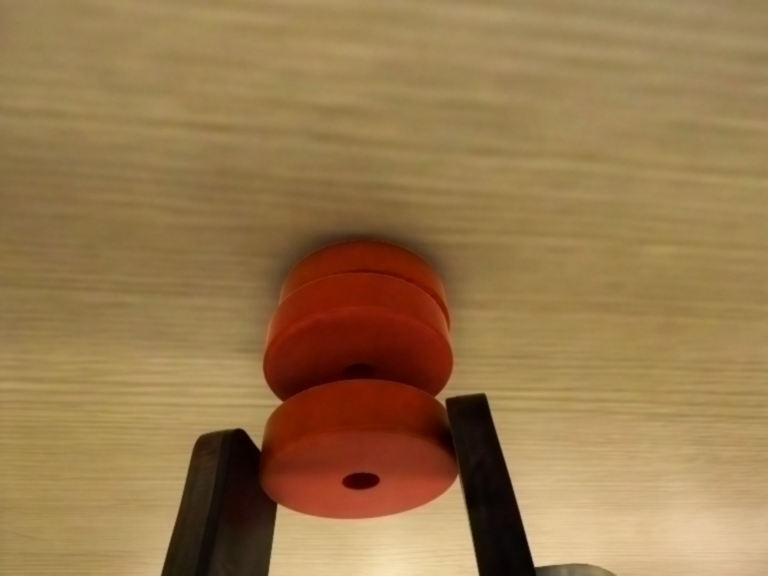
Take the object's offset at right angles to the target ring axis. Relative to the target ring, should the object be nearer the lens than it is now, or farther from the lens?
Nearer
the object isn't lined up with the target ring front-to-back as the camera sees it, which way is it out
back, away from the camera
